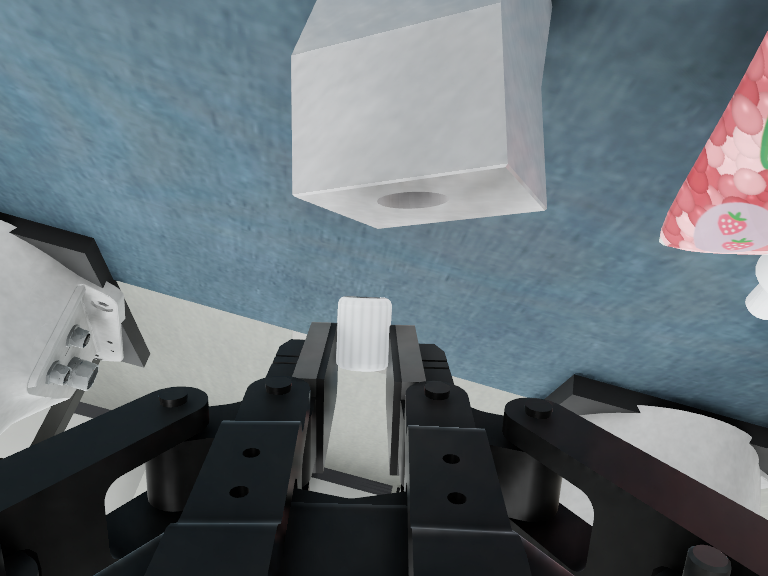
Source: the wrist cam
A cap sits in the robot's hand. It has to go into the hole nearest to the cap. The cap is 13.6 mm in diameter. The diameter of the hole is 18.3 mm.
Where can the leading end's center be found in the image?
(365, 297)
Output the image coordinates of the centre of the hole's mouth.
(412, 200)
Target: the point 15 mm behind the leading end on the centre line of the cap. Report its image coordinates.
(362, 355)
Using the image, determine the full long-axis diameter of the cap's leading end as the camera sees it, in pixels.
53 px
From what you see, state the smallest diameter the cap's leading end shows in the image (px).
1 px
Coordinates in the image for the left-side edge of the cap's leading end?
(338, 296)
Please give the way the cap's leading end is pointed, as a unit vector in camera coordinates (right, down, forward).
[0.04, -1.00, -0.01]
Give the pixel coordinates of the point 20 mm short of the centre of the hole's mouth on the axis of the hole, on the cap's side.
(415, 278)
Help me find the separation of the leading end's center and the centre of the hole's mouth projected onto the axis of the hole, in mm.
24 mm
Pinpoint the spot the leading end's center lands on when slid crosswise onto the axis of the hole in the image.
(415, 295)
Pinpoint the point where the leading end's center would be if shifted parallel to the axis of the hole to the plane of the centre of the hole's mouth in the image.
(363, 204)
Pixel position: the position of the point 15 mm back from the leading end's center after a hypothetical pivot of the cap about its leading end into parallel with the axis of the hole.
(366, 355)
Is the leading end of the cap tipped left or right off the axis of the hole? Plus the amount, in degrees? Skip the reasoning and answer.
right, 4 deg
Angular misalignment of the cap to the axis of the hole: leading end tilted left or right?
right
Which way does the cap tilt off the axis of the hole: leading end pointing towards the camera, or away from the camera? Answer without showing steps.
towards
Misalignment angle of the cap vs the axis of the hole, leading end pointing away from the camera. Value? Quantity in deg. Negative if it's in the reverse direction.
-6
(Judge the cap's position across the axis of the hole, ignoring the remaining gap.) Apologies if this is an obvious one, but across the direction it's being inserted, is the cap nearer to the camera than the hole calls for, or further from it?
further
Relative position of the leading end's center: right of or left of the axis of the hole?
left
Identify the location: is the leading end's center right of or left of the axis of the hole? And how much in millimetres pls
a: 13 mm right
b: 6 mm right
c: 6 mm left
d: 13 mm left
d
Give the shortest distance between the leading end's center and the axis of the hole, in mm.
13 mm
